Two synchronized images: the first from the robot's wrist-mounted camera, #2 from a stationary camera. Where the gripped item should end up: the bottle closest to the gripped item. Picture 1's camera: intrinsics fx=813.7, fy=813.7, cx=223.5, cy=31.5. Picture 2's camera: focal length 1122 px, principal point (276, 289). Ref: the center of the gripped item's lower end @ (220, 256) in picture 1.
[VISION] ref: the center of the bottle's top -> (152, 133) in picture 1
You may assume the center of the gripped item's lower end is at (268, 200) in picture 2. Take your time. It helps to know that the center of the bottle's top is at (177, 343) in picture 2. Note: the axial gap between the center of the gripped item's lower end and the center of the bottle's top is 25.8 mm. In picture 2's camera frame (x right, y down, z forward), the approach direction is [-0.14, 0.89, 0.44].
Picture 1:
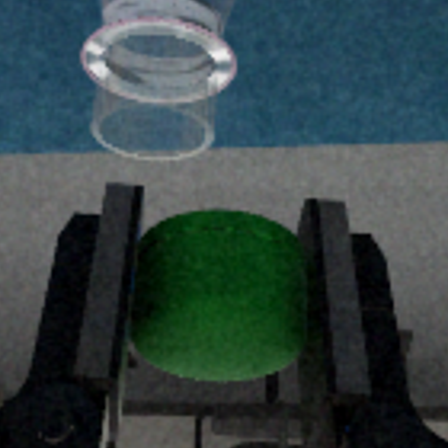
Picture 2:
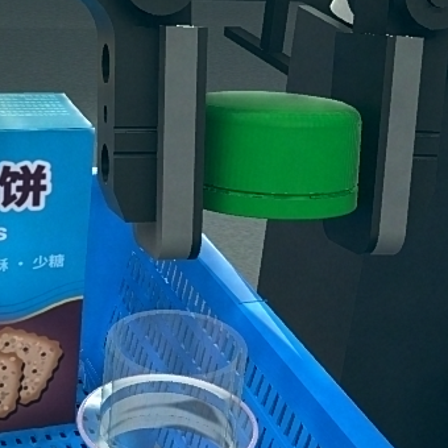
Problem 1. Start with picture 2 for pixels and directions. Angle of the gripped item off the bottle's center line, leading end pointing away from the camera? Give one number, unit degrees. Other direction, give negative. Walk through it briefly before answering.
If it were straight, the gripped item would be seen about 68° from end-on
It's seen about 79° from end-on
Its back end leans 79 - 68 = 11° further from the camera, so its leading end points nearer to the camera
So: -11

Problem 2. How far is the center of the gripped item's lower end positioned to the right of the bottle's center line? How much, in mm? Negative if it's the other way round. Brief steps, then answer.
Leading end at (268, 200), bottle at (177, 343)
Gap along the axis ≈ 25.8 mm
Pushed straight on, it lands at (249, 330)
Its miss has a component of 69.8 px to the right
Scale that way ≈ 5.56 px/mm
Offset = 69.8 / 5.56 = 12.6 mm
So: 12.6

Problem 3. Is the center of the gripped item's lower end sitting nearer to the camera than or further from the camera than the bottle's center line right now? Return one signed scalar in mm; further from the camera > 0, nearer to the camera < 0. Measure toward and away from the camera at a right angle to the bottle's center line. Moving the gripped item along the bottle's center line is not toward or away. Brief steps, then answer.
Picture 2: leading end at (268, 200), bottle at (177, 343)
Picture 1: leading end at (220, 256), bottle at (152, 133)
Let g be the gap along the axis, d the offset away from picture 2's camera, and s the offset to the right in picture 2
s ≈ 12.5 mm
In picture 2 it looks 26.2 mm out along the axis: 0.87 g + 0.49 d - 0.02 s = 26.2
In picture 1 it looks 21.1 mm out along the axis: 0.89 g - 0.44 d + 0.14 s = 21.1
Solving: g = 25.8 mm, d = 8.2 mm
So: 8.2

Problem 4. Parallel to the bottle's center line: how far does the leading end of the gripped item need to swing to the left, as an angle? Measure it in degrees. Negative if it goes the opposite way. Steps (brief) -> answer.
Leading end at (268, 200)
10 mm back along its center line: (271, 142)
If it were straight, that would be at (276, 145)
The difference has a component of 4.2 px to the left
At about 5.88 px/mm, that's 4.2 / 5.88 = 0.7 mm
Its back end leans asin(0.7 / 10) = 4° that way, so its leading end points to the right
So: 4
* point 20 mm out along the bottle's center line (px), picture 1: (143, 228)
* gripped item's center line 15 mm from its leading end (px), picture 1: (218, 336)
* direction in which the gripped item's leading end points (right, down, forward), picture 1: [0.02, -0.69, 0.72]
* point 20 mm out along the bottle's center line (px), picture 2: (188, 240)
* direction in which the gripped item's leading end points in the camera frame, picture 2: [-0.07, 0.96, 0.27]
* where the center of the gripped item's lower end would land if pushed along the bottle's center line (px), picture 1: (225, 130)
